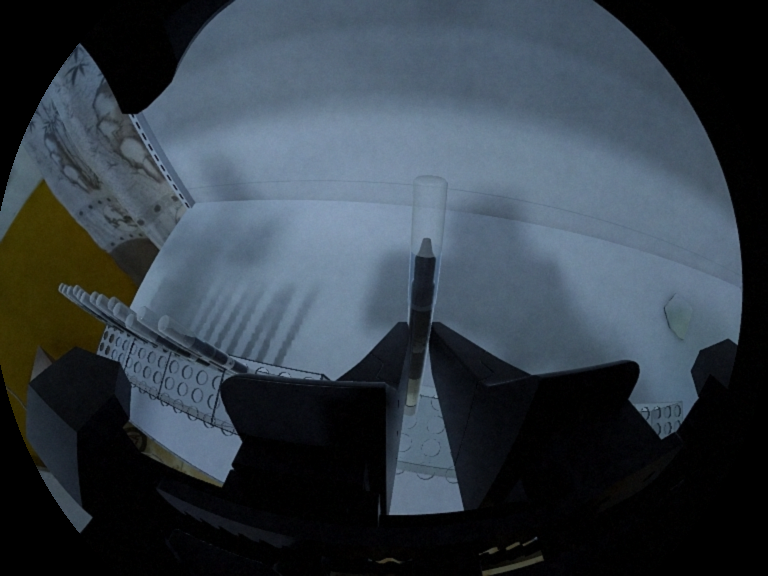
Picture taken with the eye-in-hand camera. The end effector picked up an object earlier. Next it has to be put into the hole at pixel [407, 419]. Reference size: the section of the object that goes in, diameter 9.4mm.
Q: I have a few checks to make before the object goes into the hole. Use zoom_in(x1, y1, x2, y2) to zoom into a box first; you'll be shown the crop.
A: zoom_in(360, 380, 460, 480)
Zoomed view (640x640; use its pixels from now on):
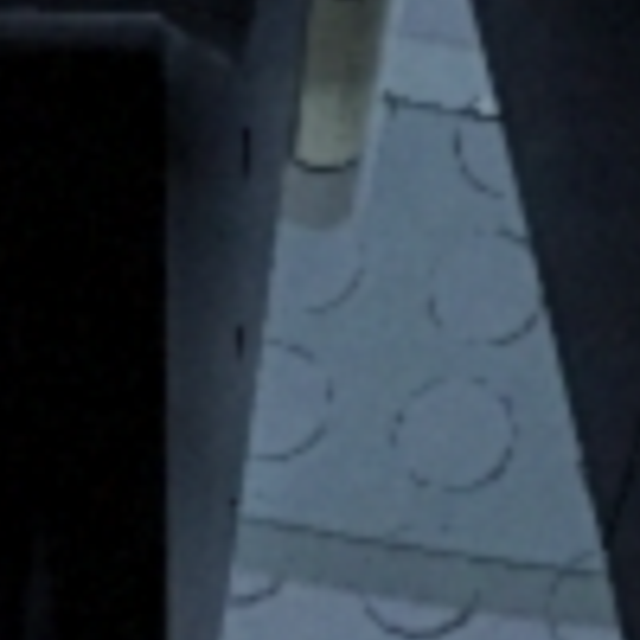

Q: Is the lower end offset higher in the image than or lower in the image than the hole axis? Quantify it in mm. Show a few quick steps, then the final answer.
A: Lower end at (316, 190), hole at (302, 255)
Gap along the axis ≈ 11.1 mm
Pushed straight in, it lands at (314, 199)
Its miss has a component of 55.1 px toward the top of the picture
Scale that way ≈ 9.63 px/mm
Offset = 55.1 / 9.63 = 5.7 mm
Answer: Higher, 5.7 mm

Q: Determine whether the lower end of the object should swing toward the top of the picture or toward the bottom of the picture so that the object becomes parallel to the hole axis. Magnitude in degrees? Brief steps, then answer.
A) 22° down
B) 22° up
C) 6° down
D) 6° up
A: Lower end at (316, 190)
30 mm back along its center line: (337, 27)
If it were straight, that would be at (323, 158)
The difference has a component of 134.6 px toward the top of the picture
At about 12.21 px/mm, that's 134.6 / 12.21 = 11.0 mm
Its tail end leans asin(11.0 / 30) = 22° that way, so its lower end points toward the bottom of the picture
Answer: B
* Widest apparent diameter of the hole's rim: 117 px
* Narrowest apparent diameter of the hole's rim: 111 px
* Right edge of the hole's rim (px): (362, 252)
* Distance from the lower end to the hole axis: 5.9 mm
